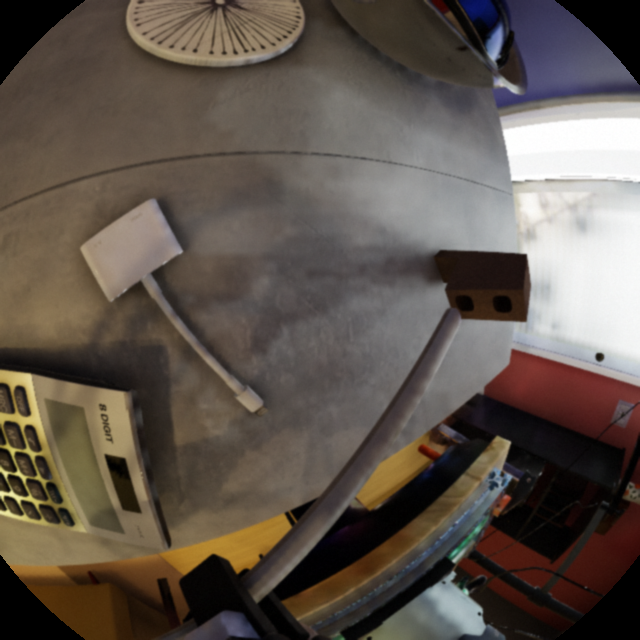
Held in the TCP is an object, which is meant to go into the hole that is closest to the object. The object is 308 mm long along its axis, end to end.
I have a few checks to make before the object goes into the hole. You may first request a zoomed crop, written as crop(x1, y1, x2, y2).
crop(400, 270, 520, 390)
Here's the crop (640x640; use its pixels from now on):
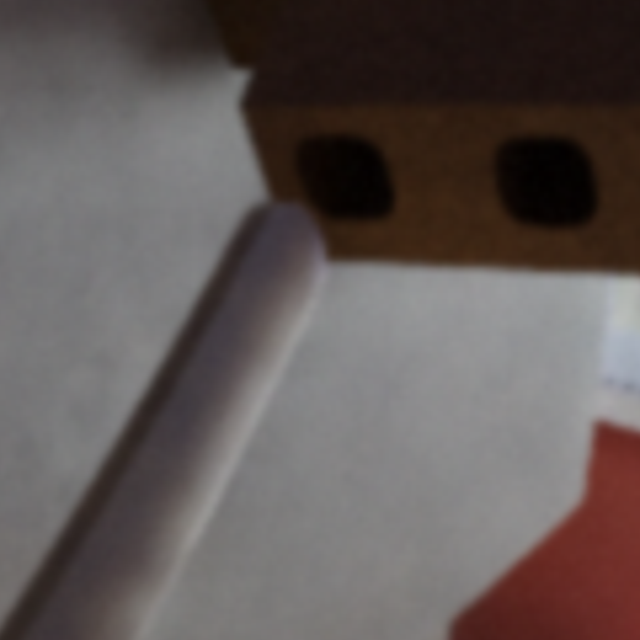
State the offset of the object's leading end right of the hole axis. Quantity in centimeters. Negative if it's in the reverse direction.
-0.34
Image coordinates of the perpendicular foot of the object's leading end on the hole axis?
(306, 277)
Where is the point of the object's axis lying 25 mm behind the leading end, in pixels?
(200, 398)
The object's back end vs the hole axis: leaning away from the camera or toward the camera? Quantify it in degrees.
7 deg toward
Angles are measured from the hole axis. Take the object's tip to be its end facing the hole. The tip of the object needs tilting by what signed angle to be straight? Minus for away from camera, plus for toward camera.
+7°
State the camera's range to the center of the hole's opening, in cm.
17.1 cm
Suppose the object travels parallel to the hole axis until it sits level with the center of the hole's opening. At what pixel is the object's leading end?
(327, 142)
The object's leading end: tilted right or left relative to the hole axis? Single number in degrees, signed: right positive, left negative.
4
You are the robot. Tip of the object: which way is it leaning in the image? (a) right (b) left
a
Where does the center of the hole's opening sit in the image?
(345, 178)
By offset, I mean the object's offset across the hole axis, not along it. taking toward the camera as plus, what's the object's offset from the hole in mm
+4.2 mm
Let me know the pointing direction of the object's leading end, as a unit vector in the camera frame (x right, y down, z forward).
[0.64, -0.60, 0.49]
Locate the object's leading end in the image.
(288, 240)
